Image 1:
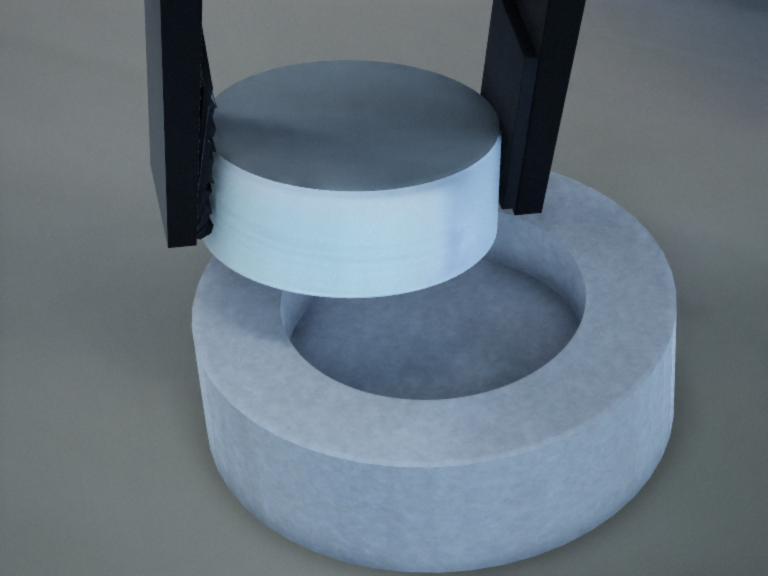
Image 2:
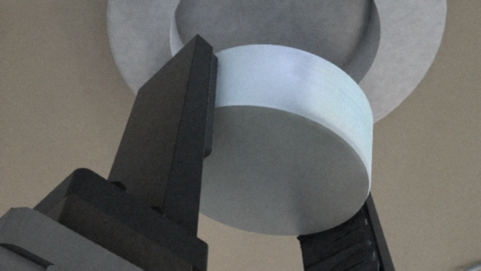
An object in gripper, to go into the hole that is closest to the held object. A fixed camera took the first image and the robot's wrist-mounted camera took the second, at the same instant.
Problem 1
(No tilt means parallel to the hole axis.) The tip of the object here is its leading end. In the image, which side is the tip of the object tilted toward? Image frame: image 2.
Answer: Right

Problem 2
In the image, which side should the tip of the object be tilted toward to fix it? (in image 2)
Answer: Left

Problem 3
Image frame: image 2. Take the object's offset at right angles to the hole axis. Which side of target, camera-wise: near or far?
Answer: Far.

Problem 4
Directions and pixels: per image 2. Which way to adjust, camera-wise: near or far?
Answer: Near.

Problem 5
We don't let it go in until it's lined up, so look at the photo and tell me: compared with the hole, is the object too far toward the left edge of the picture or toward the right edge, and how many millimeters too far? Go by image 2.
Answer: Toward the left edge, 1.9 mm
